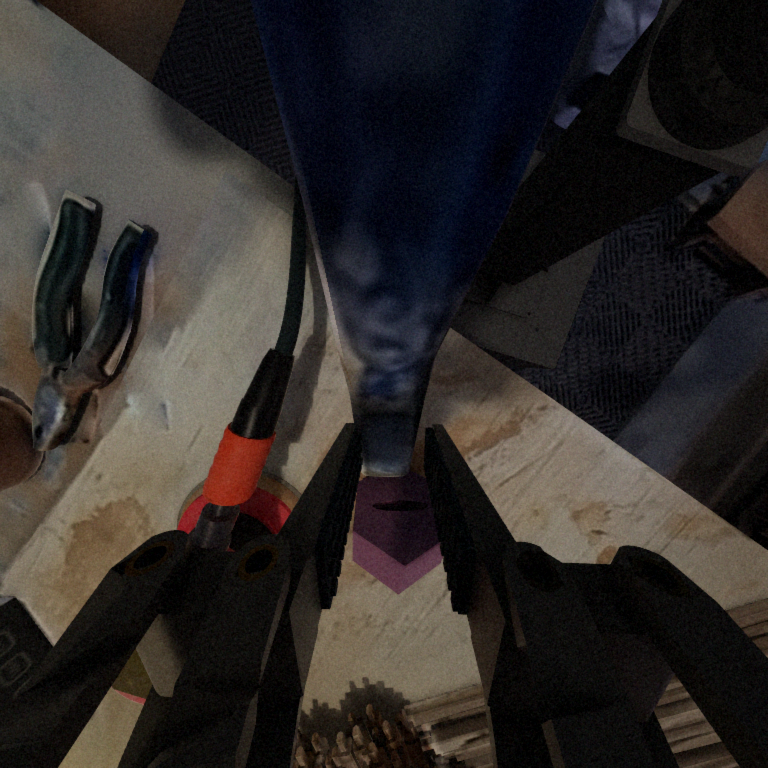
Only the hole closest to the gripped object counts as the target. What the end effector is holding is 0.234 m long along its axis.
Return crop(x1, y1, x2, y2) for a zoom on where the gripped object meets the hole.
crop(220, 360, 470, 610)
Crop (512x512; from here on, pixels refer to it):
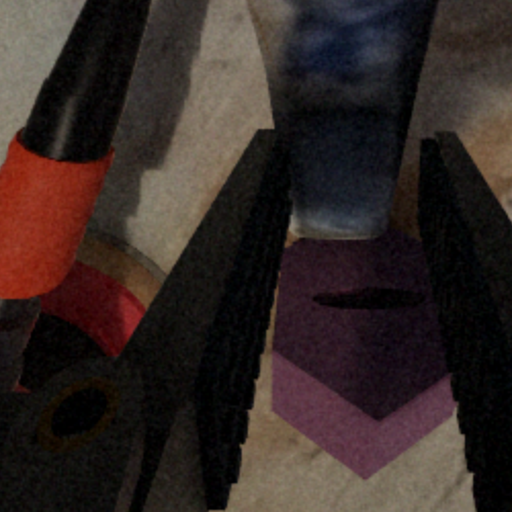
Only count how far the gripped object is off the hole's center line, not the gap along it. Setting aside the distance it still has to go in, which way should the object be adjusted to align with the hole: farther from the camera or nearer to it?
Nearer
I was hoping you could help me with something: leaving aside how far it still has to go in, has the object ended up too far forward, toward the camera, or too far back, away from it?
back
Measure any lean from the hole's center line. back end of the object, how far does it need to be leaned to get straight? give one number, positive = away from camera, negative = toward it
+20°
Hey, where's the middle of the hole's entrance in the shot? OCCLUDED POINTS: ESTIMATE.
[370, 298]
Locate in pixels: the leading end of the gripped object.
[337, 237]
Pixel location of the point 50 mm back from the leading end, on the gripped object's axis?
[346, 157]
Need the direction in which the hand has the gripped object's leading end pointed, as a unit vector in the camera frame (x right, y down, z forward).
[-0.04, 0.64, 0.77]
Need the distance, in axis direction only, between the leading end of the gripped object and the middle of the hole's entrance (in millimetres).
9 mm
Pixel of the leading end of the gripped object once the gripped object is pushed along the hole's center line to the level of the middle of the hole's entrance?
[335, 257]
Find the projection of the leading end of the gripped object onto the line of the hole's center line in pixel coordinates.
[373, 278]
